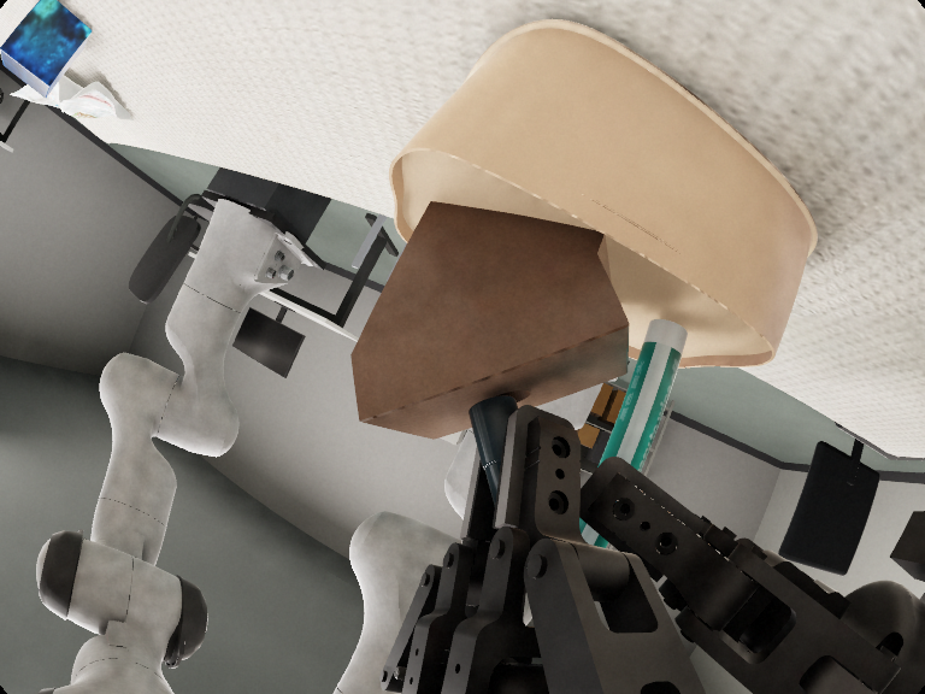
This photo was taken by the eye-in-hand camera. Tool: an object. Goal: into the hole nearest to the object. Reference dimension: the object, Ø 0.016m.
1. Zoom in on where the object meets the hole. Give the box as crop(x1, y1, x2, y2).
crop(380, 330, 550, 500)
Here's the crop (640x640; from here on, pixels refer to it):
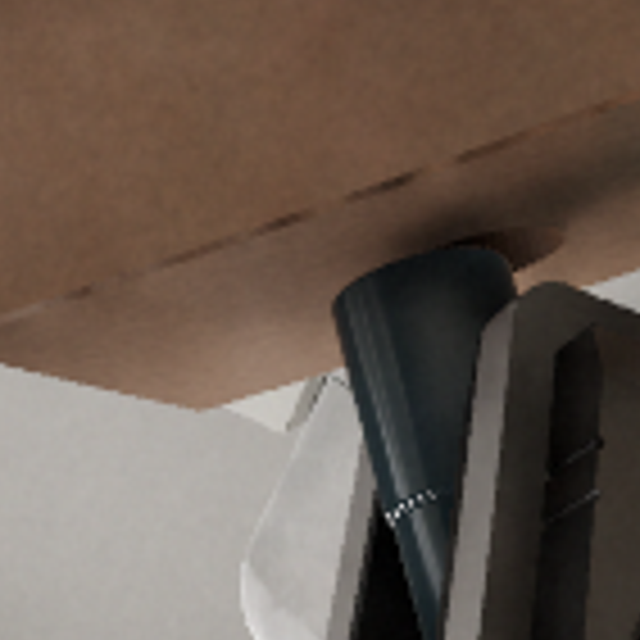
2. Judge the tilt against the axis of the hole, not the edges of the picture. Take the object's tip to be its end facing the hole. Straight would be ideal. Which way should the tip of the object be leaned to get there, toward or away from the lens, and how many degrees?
Toward the lens, 6°
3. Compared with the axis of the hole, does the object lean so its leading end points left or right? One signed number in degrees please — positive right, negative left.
-1
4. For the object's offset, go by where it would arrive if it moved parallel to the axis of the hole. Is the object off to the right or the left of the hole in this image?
The left
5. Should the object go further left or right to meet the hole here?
right
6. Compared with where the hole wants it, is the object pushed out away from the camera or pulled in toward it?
Pulled in
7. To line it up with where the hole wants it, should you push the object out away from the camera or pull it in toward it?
Push out
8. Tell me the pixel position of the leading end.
(420, 287)
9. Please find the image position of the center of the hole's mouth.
(476, 261)
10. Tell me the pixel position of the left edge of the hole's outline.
(385, 286)
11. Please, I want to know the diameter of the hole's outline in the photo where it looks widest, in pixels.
188 px
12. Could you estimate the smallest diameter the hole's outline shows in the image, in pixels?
48 px
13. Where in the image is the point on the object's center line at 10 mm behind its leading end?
(449, 394)
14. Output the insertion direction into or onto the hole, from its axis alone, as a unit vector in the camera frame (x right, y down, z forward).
[-0.22, -0.89, 0.41]
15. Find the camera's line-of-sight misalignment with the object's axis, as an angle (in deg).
69 deg
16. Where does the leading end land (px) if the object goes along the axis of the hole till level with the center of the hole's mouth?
(411, 254)
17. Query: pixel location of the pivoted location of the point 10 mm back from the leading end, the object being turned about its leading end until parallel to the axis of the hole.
(448, 397)
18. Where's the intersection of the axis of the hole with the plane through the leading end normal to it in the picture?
(484, 292)
